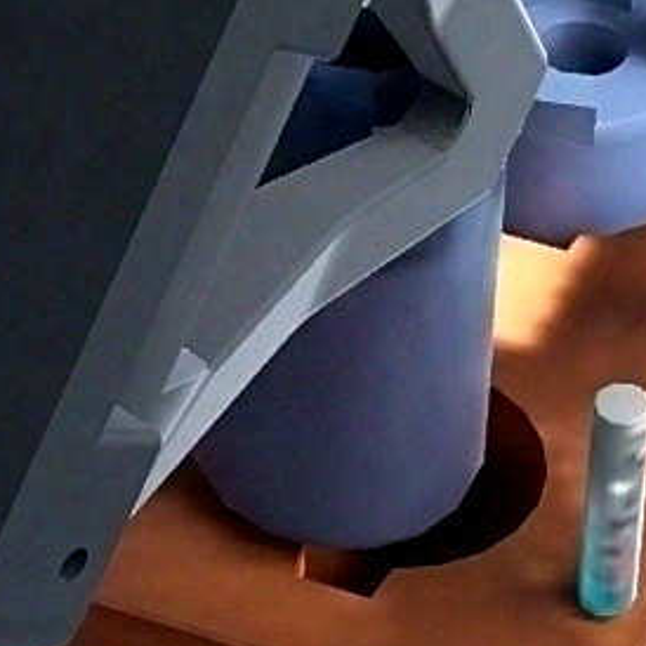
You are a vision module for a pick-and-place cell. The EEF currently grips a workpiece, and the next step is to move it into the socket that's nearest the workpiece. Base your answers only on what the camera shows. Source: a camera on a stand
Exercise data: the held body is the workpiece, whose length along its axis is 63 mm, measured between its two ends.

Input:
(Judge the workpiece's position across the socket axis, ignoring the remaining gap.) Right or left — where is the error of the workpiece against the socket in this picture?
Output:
Left

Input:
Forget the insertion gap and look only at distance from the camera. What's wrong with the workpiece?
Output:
Too far from the camera.

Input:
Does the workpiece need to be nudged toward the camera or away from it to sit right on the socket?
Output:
Toward it

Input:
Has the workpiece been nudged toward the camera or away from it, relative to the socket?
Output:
Away from it
